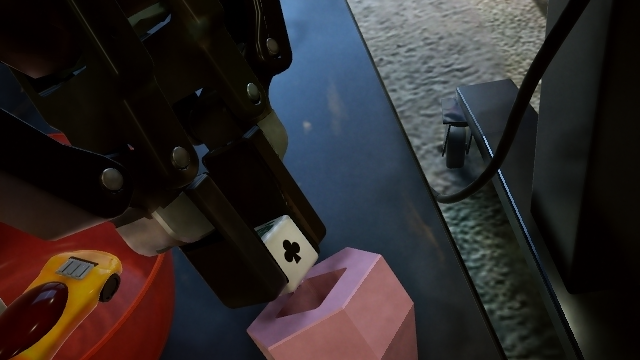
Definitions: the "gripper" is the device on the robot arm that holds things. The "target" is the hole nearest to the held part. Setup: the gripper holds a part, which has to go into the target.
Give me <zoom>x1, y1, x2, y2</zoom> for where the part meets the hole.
<zoom>220, 200, 380, 360</zoom>
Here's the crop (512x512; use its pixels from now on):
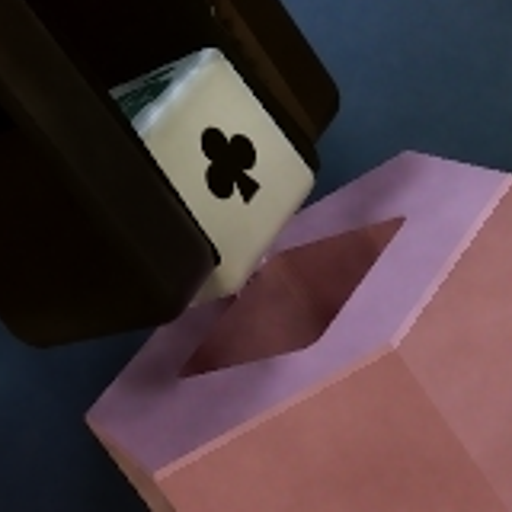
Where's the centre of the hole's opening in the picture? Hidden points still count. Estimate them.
(291, 297)
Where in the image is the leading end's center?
(222, 257)
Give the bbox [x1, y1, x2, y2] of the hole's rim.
[167, 211, 414, 382]
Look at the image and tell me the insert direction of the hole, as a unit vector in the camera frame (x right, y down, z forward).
[0.55, 0.81, 0.20]
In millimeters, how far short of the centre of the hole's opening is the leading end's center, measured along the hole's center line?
6.2 mm
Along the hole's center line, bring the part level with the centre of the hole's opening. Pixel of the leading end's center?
(261, 312)
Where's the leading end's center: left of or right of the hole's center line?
Left
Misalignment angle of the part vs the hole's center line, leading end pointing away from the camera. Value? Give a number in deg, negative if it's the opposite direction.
0.8
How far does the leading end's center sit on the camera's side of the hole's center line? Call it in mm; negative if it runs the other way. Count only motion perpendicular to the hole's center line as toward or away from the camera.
-1.5
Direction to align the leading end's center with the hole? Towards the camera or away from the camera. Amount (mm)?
Towards, 1.5 mm
